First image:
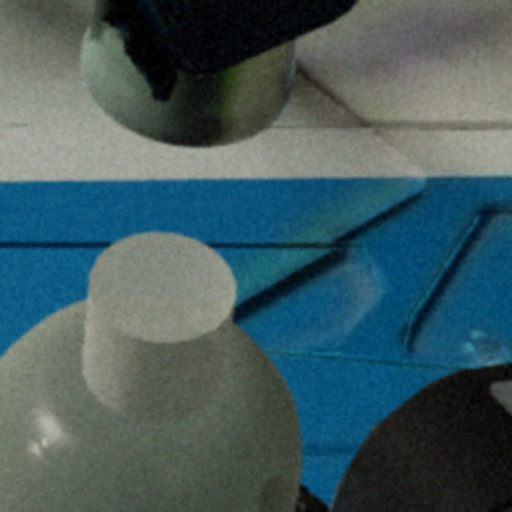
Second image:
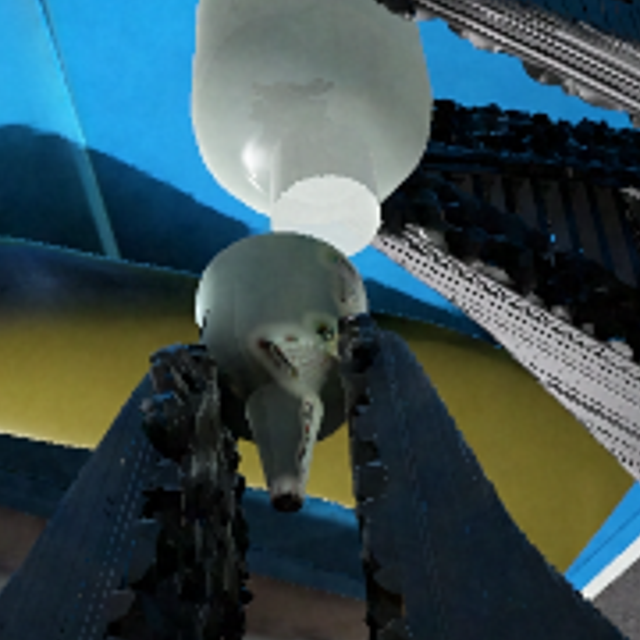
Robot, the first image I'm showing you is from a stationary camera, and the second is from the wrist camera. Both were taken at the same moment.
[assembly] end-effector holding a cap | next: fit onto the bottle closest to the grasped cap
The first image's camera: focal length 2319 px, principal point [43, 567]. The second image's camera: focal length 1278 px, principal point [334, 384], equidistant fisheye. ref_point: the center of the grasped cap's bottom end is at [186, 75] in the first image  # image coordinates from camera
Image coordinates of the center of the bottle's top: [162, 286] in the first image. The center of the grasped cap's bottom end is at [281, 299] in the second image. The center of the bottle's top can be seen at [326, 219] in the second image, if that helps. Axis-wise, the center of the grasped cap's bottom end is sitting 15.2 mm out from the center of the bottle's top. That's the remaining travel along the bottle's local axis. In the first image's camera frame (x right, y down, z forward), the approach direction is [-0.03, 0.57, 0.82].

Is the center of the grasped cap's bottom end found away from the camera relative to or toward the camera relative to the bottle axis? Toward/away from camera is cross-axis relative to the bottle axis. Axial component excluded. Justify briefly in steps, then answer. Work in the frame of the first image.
The first image: leading end at [186, 75], bottle at [162, 286]
The second image: leading end at [281, 299], bottle at [326, 219]
Let g be the gap along the axis, d the offset away from the first image's camera, and s the offset to the right in the first image
s ≈ 0.0 mm
In the first image it looks 14.6 mm out along the axis: 0.67 g + 0.74 d = 14.6
In the second image it looks 6.7 mm out along the axis: 0.63 g - 0.5 d - 0.59 s = 6.7
Solving: g = 15.3 mm, d = 5.9 mm
=> Away

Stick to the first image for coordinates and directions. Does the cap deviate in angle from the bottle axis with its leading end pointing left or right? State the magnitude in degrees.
Left, 3°
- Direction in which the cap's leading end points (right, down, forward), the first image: [-0.08, 0.61, 0.79]
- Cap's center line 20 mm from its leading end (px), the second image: [284, 465]
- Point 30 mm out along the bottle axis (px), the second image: [345, 452]
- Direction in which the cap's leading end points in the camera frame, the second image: [-0.04, -0.68, 0.73]
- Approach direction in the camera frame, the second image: [-0.05, -0.72, 0.69]
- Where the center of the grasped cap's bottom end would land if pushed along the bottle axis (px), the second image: [277, 192]
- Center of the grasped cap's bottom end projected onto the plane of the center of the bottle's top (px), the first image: [168, 227]
